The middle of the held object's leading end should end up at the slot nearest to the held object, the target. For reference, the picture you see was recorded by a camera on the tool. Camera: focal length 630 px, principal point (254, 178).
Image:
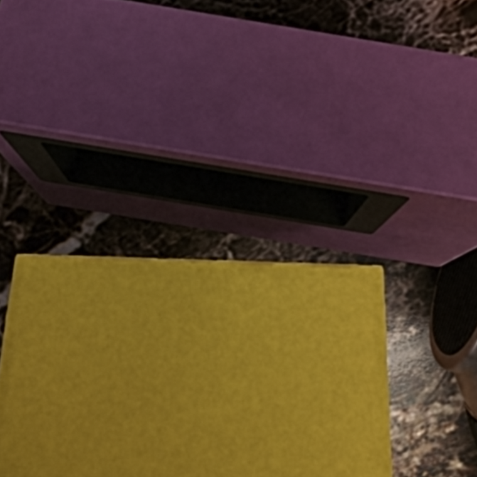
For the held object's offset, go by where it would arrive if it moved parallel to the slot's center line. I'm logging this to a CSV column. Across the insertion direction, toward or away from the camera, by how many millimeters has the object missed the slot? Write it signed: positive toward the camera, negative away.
9.3
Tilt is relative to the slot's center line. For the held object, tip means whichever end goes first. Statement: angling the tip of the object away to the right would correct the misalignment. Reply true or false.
true
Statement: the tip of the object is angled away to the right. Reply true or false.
false
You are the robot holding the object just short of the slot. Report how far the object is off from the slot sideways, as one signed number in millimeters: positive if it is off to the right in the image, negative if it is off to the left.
+2.7 mm
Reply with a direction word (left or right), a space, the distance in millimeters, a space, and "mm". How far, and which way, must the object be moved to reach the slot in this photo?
left 2.7 mm
